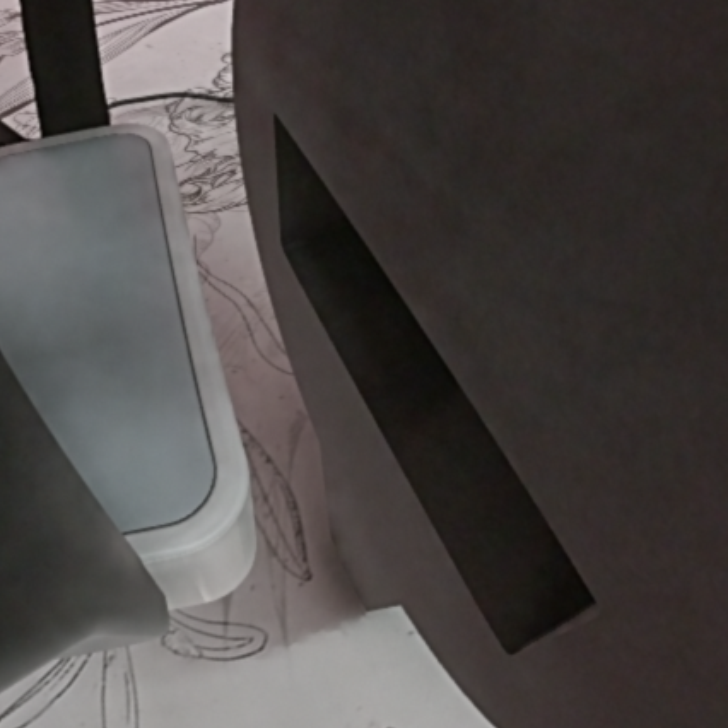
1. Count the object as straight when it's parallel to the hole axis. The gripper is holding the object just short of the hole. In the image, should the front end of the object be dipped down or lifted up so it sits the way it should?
up
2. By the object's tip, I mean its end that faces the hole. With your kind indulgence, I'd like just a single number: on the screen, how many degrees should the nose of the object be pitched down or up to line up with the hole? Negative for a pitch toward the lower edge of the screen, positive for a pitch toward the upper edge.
+7°
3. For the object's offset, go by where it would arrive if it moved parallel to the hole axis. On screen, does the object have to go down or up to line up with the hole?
Down
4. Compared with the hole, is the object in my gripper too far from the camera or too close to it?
It's too far from the camera.
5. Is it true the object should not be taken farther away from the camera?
Yes
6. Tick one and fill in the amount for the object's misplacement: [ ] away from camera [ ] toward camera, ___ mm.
Away from camera, 11 mm
